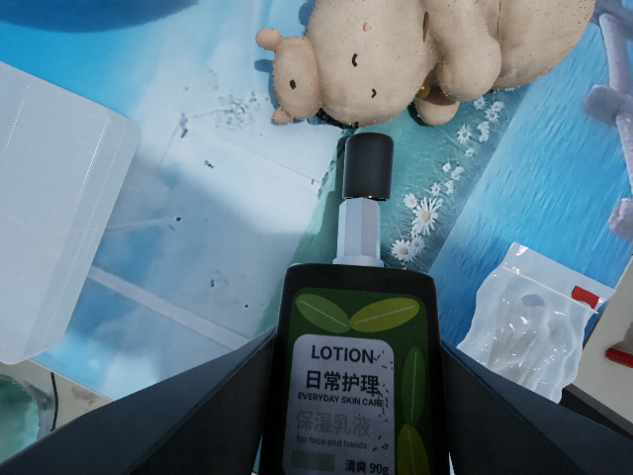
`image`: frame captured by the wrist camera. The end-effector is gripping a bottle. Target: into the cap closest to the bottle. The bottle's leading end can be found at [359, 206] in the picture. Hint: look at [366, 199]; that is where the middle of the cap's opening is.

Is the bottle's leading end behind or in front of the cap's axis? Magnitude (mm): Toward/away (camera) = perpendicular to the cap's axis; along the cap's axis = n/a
Can't tell exactly from this view: somewhere between 25.0 mm in front and 4.0 mm in front. I'd look again from closer, or from another side.

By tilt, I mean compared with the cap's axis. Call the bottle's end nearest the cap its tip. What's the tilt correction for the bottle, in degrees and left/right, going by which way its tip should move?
2° right

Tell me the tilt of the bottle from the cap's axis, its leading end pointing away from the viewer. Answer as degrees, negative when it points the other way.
22

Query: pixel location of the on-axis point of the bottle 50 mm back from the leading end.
[355, 333]

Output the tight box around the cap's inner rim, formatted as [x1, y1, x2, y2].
[345, 197, 387, 201]

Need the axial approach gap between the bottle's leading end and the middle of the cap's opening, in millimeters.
4.0 mm

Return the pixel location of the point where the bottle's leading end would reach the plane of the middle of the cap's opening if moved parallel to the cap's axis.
[360, 196]

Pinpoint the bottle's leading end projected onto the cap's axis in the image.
[365, 208]
